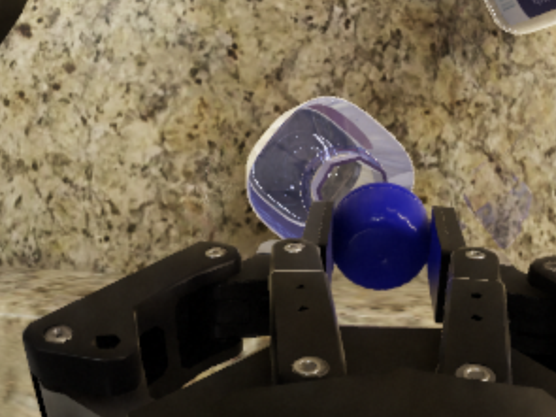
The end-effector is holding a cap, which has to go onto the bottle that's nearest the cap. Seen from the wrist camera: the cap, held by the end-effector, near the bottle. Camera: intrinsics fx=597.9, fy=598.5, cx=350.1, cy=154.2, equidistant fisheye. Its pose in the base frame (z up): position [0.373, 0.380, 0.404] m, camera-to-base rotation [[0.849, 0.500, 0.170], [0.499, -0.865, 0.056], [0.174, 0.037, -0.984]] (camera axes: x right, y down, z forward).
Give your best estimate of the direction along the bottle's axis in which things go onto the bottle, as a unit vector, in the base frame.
[0.00, 0.00, -1.00]
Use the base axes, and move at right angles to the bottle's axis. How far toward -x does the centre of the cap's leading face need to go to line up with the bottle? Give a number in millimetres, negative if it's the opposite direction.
9.9
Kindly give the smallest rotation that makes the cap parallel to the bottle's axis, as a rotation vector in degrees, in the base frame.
[-26, -2, 0]
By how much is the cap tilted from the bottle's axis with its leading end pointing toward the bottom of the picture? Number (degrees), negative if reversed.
-23
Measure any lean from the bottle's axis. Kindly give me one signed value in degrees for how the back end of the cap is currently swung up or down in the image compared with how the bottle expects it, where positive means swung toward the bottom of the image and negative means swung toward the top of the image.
+23°
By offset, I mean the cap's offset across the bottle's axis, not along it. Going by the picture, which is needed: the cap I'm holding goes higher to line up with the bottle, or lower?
higher
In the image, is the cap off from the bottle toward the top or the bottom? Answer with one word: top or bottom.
bottom
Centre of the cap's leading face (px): x=380, y=221
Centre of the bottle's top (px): x=354, y=194
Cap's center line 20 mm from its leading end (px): x=380, y=256
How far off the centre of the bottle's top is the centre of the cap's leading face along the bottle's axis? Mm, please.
Unclear when looking along the axis: probably 5 to 27 mm. A side view would help.
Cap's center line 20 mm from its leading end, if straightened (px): x=395, y=231
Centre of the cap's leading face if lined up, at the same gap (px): x=360, y=197
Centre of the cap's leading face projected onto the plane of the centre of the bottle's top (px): x=373, y=217
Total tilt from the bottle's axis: 26°
